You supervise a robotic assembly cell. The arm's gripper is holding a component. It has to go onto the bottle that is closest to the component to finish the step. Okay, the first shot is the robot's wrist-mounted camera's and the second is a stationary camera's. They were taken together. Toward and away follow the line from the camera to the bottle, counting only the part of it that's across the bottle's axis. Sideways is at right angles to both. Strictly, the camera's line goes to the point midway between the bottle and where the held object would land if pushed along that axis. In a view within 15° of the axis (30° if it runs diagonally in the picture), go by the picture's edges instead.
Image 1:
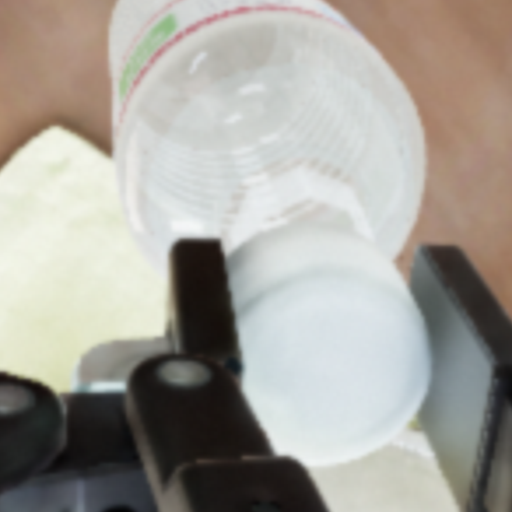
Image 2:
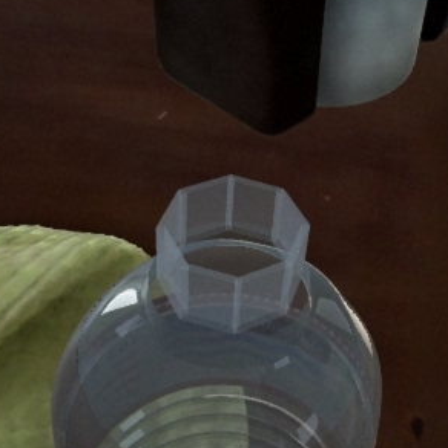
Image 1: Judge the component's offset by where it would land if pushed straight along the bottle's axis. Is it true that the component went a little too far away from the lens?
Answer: No

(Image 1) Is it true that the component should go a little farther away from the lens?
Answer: Yes

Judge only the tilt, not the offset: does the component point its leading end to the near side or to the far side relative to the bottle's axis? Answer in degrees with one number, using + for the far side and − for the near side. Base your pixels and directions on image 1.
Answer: 0

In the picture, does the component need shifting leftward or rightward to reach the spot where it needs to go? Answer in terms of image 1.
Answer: It needs shifting rightward.

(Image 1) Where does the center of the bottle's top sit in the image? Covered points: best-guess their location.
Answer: (309,257)

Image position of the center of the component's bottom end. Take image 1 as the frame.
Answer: (303,318)

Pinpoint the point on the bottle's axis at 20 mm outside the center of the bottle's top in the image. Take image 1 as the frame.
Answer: (330,304)

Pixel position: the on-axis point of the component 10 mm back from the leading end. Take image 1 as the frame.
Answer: (314,349)

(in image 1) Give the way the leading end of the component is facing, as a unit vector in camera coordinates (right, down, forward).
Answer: [-0.04, -0.36, 0.93]

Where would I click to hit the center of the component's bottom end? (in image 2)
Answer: (309,41)

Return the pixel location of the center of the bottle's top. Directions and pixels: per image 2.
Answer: (234,226)

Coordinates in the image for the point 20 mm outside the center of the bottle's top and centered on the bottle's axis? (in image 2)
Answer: (240,135)

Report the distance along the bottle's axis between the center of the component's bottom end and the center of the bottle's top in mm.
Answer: 36.5 mm

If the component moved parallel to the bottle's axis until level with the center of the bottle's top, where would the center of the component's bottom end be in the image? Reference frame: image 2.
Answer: (287,220)

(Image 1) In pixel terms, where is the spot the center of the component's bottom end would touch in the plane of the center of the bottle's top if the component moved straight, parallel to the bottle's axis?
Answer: (269,229)
